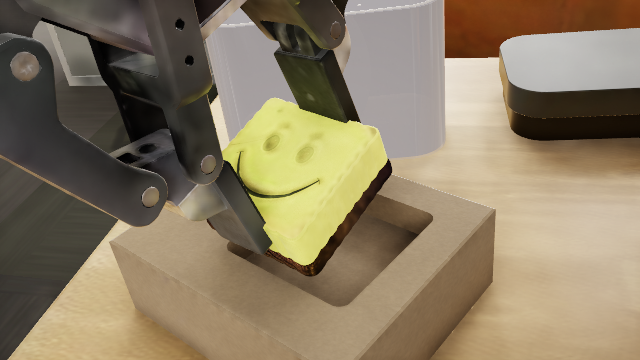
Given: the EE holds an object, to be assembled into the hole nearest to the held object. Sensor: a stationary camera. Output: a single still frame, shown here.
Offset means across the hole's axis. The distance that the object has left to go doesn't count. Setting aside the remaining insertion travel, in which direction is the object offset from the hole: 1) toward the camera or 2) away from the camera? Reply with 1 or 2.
2
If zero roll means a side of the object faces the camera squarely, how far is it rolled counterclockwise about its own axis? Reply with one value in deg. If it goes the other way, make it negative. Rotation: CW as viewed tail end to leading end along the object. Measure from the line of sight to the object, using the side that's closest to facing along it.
+32
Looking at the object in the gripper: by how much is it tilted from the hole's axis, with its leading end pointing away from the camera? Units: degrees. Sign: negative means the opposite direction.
+14
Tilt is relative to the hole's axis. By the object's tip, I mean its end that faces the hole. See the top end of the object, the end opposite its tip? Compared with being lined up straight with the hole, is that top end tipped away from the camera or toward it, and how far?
Toward the camera, 14 degrees.
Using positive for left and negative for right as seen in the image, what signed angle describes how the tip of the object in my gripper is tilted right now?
-11°
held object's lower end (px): (300, 198)
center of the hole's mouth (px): (329, 231)
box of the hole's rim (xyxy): [221, 172, 437, 310]
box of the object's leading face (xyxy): [206, 131, 397, 281]
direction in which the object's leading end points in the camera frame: [0.28, 0.63, 0.72]
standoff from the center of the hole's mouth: 13 mm
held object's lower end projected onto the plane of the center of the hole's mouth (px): (304, 225)
